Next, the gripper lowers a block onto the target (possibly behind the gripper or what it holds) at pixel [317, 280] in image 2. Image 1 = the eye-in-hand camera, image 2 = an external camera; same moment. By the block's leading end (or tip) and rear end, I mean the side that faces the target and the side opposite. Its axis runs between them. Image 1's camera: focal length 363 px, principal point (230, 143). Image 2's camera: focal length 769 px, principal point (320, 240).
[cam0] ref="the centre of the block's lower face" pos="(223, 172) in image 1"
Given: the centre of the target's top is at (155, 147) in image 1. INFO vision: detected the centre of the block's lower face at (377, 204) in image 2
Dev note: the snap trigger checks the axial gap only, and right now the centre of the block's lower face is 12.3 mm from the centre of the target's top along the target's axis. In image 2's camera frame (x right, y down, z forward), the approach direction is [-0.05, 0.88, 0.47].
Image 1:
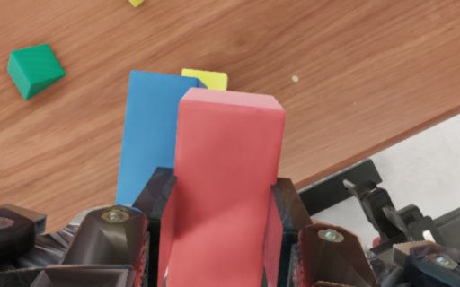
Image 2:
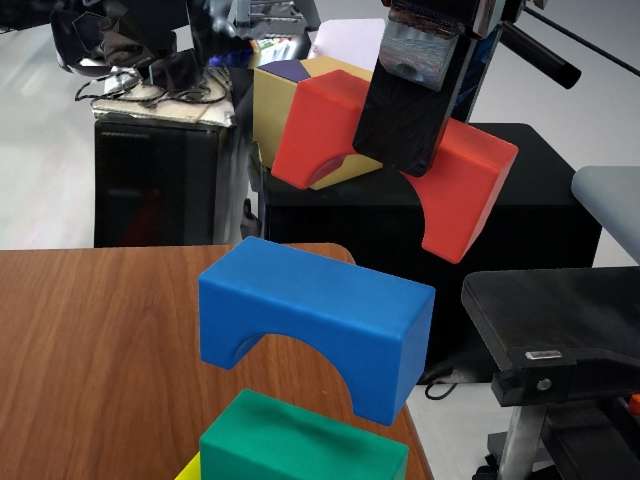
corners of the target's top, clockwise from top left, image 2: (194, 275), (248, 233), (438, 285), (402, 338)
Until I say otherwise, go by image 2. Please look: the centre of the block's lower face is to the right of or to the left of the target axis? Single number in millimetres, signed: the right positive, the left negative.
15.4
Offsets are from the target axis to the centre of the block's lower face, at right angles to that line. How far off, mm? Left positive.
-15.4 mm
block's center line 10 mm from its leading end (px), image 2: (388, 175)
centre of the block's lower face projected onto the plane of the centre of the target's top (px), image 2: (373, 241)
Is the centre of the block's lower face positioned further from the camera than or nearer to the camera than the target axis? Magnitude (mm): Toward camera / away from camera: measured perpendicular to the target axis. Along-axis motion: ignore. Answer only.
further, 25.7 mm
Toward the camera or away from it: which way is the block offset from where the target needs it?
Away
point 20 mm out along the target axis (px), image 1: (139, 149)
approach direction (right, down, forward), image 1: [0.07, -0.03, 1.00]
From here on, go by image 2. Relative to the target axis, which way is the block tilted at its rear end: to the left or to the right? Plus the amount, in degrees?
right, 14°
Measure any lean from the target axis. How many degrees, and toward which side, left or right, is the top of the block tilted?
14 degrees, right
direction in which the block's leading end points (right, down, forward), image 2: [-0.30, 0.84, 0.45]
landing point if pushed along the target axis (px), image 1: (226, 168)
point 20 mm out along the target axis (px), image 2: (320, 215)
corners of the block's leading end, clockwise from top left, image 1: (189, 86), (274, 95), (253, 247), (178, 241)
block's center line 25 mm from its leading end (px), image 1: (222, 201)
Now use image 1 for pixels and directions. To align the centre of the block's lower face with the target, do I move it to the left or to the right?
left
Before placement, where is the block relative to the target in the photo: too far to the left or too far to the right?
It's too far to the right.
